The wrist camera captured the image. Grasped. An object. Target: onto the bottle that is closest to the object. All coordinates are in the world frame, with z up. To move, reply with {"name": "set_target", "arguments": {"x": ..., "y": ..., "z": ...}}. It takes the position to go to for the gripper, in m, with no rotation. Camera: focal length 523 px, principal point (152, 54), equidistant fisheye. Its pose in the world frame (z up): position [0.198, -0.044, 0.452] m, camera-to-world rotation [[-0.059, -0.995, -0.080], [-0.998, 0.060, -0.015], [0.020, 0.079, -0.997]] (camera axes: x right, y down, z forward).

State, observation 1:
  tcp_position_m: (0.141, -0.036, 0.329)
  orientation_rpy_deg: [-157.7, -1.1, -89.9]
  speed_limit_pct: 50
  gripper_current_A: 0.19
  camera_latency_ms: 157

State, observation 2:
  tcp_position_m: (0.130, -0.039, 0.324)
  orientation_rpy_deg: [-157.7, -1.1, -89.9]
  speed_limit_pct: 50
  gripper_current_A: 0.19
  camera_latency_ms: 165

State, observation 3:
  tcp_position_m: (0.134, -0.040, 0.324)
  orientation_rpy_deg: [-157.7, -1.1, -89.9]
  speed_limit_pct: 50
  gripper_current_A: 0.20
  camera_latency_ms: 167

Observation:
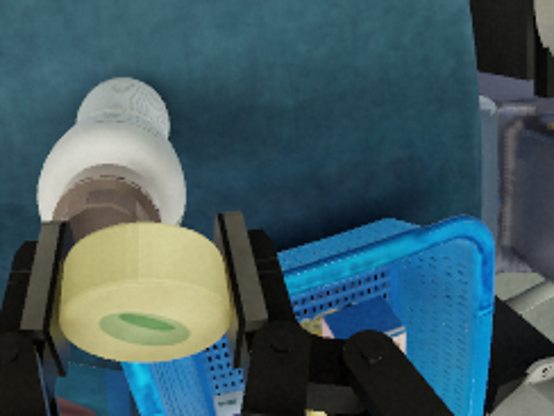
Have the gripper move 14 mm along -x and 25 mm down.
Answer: {"name": "set_target", "arguments": {"x": 0.120, "y": -0.040, "z": 0.299}}
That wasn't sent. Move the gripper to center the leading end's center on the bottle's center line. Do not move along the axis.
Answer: {"name": "set_target", "arguments": {"x": 0.118, "y": -0.025, "z": 0.324}}
